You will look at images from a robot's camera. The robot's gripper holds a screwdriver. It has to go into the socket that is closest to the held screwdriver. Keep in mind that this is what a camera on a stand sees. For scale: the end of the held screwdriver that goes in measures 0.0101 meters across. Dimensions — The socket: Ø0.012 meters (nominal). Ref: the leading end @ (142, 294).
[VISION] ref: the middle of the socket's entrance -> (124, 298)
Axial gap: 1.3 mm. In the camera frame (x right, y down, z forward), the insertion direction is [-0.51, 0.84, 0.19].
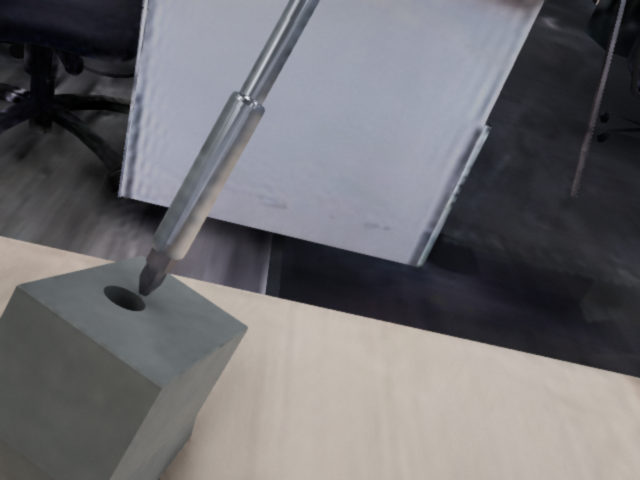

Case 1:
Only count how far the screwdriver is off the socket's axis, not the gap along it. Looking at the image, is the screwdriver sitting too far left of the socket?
No
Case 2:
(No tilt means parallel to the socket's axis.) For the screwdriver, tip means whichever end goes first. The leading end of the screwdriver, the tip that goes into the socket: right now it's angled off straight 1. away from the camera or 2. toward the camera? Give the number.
2
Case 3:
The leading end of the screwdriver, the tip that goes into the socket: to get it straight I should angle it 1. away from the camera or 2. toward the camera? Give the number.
1
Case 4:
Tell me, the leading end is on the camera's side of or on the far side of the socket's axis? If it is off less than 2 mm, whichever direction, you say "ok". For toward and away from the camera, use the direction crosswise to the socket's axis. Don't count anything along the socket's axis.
far side
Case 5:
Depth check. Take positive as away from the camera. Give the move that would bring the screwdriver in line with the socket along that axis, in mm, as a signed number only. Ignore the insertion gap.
-4.8
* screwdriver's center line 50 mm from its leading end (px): (229, 136)
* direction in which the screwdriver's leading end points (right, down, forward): [-0.50, 0.86, 0.10]
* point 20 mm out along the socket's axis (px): (158, 235)
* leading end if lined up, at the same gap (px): (127, 294)
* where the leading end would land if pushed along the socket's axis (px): (140, 297)
